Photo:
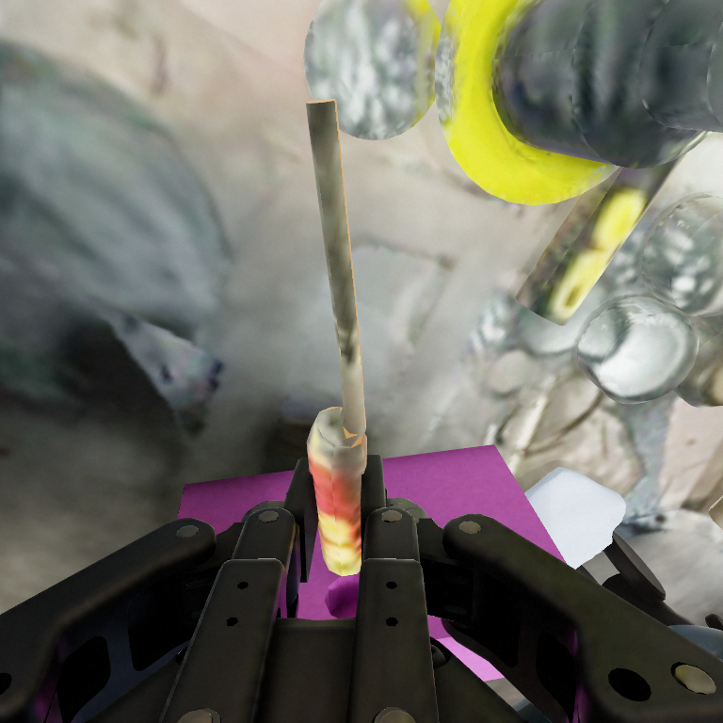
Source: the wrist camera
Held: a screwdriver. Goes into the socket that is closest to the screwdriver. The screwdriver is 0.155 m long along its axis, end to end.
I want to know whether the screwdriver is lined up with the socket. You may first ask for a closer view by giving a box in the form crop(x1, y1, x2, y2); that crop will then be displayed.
crop(250, 360, 540, 650)
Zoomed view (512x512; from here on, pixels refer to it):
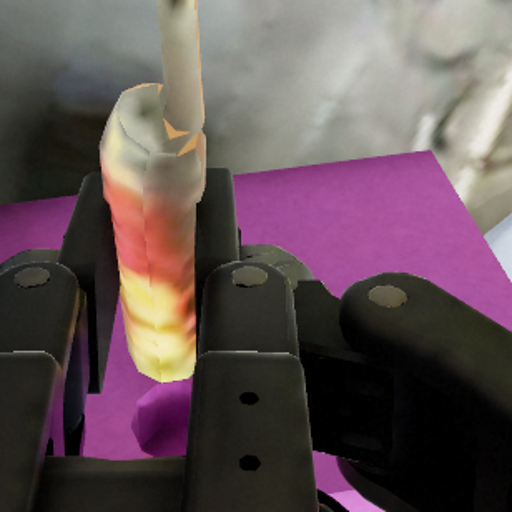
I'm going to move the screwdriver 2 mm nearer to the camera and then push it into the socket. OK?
No. Tilt the screwdriver's tail end 8° further from the camera, pivoting on its leading end. Then make that move, and guide it straight in.
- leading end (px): [169, 343]
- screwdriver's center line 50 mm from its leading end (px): [154, 195]
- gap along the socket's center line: 24 mm
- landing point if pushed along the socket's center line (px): [174, 411]
